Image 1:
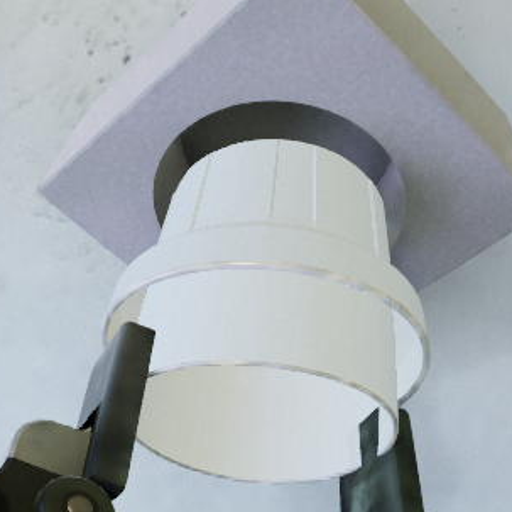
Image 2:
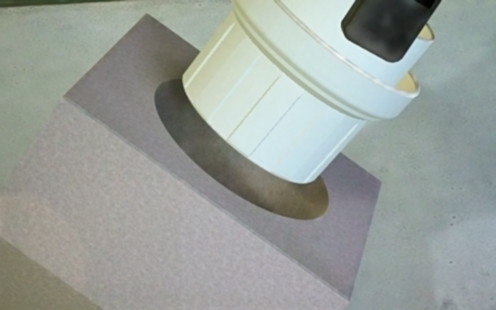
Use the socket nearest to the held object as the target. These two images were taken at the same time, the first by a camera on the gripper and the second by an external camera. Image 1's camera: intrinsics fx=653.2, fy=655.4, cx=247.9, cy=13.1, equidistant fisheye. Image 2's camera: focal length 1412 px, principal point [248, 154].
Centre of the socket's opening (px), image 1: [277, 211]
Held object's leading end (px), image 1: [277, 219]
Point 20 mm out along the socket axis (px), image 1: [271, 258]
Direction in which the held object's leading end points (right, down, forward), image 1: [0.10, -0.46, 0.88]
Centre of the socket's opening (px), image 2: [243, 147]
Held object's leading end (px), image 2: [247, 127]
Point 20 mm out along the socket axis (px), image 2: [275, 104]
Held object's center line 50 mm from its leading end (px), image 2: [339, 17]
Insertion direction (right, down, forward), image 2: [-0.55, 0.74, 0.38]
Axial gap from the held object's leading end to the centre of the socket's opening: 8 mm
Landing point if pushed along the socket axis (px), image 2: [235, 144]
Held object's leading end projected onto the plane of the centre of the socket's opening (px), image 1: [279, 201]

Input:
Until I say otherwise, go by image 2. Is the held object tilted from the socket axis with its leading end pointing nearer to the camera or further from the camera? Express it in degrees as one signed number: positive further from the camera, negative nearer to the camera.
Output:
-5

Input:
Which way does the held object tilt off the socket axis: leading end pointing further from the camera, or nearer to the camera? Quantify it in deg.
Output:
Nearer, 5 degrees

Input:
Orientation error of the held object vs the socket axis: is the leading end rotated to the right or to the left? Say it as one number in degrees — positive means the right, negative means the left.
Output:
-3

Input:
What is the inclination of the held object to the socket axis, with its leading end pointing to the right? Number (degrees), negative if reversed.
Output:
-3

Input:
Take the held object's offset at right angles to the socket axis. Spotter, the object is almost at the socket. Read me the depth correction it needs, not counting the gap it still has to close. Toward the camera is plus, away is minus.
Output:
-2 mm

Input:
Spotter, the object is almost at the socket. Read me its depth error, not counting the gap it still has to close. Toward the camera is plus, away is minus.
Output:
+2 mm

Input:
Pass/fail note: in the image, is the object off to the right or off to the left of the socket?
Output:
Off to the left

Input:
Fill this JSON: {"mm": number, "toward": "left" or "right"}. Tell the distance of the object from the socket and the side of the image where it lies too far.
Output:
{"mm": 3, "toward": "left"}

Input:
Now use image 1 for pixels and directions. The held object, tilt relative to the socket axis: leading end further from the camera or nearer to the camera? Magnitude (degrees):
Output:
Nearer, 5 degrees

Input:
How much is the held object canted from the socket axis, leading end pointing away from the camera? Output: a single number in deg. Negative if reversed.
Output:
-5

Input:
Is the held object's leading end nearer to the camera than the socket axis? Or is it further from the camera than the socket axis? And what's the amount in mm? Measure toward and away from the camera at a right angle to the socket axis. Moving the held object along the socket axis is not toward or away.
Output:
Nearer, 4 mm
